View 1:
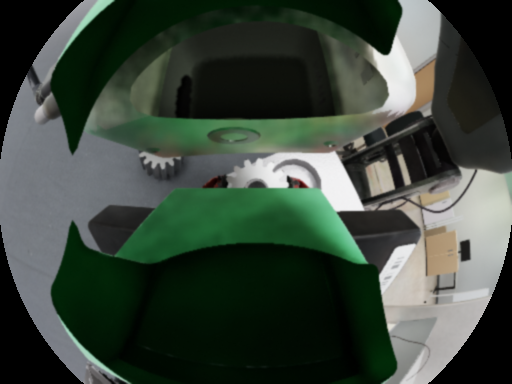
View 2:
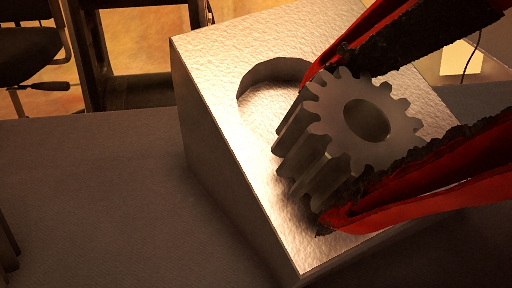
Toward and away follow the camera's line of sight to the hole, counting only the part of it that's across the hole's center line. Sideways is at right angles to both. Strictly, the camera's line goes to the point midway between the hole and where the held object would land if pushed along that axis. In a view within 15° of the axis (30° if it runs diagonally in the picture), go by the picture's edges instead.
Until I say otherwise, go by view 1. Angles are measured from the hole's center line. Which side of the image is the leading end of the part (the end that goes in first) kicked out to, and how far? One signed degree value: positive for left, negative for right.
3.3°

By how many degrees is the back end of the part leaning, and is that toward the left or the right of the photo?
3.3°, toward the right.

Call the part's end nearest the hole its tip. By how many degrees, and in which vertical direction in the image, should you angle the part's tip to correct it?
11.4° down

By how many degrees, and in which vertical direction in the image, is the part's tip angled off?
11.4° up

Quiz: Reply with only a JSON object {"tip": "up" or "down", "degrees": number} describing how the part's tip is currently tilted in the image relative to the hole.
{"tip": "up", "degrees": 11.4}

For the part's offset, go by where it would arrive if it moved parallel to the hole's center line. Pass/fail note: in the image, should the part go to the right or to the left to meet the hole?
To the right

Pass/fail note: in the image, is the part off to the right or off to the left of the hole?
Off to the left

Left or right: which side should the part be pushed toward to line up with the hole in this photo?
right

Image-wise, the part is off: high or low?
Low

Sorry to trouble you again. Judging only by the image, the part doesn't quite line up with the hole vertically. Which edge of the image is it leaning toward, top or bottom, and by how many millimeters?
Bottom, 6.5 mm

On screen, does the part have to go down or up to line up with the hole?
Up
